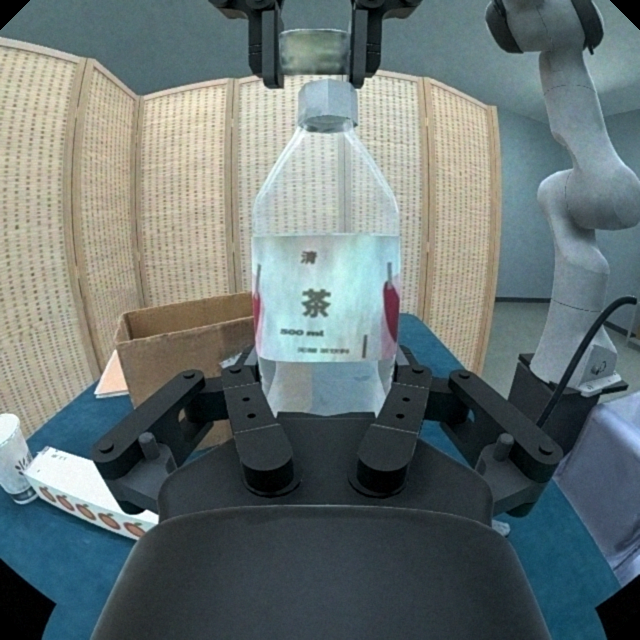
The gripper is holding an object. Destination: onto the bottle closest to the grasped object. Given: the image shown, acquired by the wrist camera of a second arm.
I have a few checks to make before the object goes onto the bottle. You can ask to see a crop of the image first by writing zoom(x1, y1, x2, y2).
zoom(250, 0, 420, 170)
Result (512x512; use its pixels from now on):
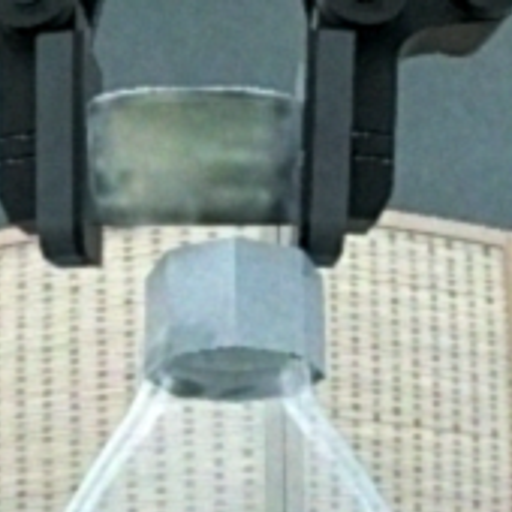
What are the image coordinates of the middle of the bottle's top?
(234, 274)
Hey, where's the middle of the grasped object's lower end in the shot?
(194, 220)
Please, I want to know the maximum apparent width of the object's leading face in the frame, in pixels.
214 px
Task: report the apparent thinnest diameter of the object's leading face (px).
12 px
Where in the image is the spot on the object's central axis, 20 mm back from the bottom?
(194, 102)
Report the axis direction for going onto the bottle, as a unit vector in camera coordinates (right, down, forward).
[0.01, 0.95, 0.31]
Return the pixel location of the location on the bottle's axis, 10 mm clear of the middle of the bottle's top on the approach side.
(233, 222)
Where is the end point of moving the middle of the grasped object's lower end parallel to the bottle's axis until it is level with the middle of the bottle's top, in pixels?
(195, 274)
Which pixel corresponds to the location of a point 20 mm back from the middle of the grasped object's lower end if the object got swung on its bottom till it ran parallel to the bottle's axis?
(194, 124)
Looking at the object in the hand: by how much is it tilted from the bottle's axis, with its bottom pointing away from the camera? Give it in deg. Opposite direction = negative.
+33
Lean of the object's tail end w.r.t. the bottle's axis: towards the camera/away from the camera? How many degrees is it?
Towards, 33 degrees
